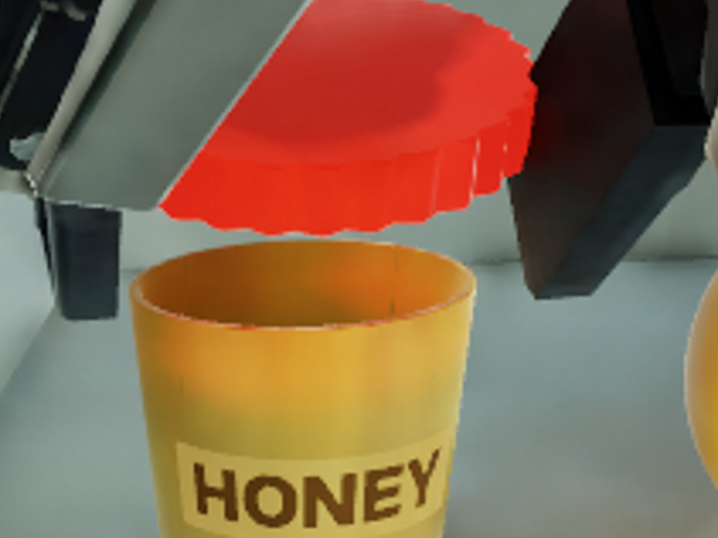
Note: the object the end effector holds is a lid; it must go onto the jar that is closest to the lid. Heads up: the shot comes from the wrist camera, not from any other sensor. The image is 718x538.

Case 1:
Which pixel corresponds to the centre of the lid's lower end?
(299, 131)

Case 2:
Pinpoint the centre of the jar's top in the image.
(298, 279)

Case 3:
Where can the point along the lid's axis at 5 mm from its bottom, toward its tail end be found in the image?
(301, 89)

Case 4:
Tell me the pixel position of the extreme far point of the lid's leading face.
(301, 44)

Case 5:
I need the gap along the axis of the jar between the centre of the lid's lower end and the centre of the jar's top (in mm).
23.7 mm

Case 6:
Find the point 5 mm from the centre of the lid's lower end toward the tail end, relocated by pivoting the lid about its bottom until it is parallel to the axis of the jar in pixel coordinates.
(299, 86)

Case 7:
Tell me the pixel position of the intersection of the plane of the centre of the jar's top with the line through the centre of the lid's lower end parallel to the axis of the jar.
(299, 330)

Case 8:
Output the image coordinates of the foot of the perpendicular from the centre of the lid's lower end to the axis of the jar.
(298, 99)

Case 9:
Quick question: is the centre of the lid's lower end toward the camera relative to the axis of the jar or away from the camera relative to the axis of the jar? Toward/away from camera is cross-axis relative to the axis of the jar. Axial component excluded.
Toward

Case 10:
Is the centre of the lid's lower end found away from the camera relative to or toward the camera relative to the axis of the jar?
Toward

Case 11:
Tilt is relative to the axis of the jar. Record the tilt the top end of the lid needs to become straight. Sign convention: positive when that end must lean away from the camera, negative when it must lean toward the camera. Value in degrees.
15°

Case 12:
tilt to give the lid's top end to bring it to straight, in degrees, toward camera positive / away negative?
-15°

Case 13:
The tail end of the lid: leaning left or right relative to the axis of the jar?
Right

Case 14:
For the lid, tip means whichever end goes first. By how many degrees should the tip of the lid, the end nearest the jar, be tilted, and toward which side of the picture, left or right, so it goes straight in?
2° to the right
